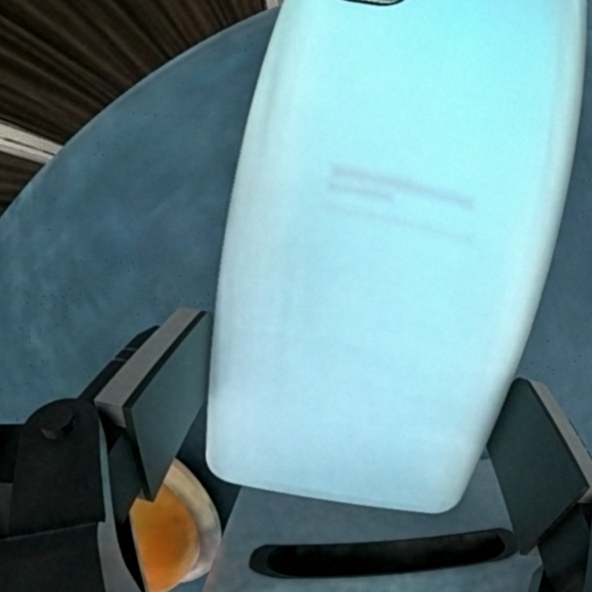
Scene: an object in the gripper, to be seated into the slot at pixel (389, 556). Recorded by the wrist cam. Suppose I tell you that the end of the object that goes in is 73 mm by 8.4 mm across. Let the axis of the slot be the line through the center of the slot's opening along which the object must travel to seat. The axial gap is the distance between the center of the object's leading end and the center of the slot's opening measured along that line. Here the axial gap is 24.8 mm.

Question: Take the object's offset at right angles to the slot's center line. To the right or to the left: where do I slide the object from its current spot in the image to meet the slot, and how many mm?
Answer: To the right, 16 mm
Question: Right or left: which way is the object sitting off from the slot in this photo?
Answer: left
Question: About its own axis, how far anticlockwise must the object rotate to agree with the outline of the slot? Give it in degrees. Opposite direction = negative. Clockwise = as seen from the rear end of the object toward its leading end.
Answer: 1
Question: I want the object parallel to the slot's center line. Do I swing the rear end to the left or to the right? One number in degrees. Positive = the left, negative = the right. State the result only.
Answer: 13
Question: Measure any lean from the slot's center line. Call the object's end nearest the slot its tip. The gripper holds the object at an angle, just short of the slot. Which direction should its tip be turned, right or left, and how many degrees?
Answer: Right, 13 degrees
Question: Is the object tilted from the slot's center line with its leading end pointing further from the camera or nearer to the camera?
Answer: Further
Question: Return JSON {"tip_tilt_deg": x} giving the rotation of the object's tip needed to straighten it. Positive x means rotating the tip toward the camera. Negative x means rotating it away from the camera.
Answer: {"tip_tilt_deg": 5}
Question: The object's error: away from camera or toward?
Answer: Toward the camera.
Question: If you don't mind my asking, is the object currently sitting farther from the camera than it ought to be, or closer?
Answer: closer
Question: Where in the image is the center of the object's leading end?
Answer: (334, 497)
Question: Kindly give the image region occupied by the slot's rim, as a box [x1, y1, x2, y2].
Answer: [266, 531, 503, 576]
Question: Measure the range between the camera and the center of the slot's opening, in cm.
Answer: 12.0 cm
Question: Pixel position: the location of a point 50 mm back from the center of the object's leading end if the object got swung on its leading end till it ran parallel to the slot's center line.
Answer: (325, 314)
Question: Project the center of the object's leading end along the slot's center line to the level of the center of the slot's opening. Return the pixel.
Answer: (338, 560)
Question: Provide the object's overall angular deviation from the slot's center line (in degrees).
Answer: 14 degrees
